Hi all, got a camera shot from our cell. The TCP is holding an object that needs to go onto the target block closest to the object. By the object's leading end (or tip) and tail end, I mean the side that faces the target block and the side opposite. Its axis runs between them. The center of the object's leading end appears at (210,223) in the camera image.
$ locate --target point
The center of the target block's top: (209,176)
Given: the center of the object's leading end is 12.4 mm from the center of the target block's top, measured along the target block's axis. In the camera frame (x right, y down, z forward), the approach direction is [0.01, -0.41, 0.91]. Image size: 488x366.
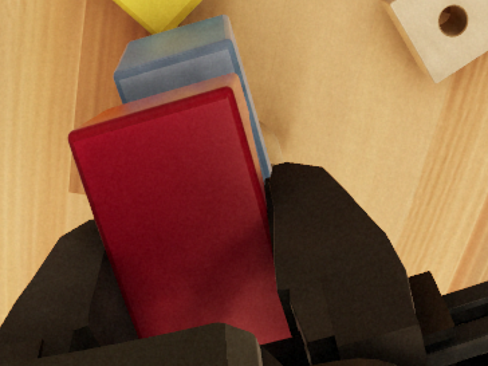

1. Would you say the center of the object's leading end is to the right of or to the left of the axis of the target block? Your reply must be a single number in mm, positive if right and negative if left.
0
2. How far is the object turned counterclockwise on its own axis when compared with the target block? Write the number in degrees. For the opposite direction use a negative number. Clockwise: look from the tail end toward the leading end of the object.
0
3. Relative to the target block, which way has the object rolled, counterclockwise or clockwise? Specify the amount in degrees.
0°
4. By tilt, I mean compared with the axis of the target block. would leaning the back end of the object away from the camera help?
yes
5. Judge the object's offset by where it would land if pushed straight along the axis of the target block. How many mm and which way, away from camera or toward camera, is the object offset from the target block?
5 mm away from the camera.
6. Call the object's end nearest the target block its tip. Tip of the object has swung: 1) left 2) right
2
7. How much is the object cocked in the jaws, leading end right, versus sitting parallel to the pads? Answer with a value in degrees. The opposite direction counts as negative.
1
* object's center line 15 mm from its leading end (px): (205,248)
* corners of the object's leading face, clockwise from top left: (105,109), (237,70), (307,326), (187,353)
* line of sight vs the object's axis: 20°
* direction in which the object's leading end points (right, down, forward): [0.09, -0.21, 0.97]
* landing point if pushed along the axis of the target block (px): (210,195)
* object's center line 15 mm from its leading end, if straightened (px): (211,263)
